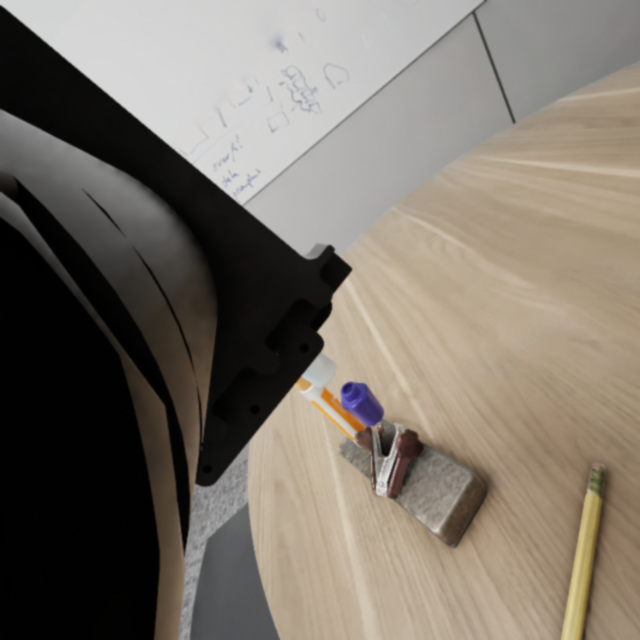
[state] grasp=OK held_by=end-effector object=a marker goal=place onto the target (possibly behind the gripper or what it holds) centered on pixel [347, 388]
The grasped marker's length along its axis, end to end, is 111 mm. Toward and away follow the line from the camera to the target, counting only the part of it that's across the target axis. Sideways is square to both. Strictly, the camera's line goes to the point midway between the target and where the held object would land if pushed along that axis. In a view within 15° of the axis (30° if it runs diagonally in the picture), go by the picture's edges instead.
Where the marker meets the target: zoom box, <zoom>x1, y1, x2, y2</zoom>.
<zoom>290, 330, 390, 430</zoom>
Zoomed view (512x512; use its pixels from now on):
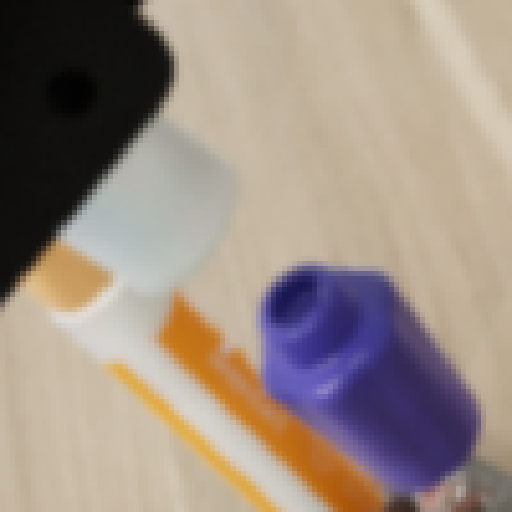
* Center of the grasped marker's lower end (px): (184, 225)
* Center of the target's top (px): (293, 299)
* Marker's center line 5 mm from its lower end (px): (151, 203)
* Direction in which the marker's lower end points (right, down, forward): [0.73, 0.56, 0.40]
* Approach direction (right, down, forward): [0.59, 0.67, 0.45]
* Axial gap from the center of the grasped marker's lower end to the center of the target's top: 16.9 mm
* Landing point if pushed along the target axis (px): (271, 313)

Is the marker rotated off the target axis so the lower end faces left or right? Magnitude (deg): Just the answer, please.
Right, 10 deg

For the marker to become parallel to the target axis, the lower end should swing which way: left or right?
Left

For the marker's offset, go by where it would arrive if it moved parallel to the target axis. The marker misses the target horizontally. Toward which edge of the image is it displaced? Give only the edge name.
left
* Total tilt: 10 deg
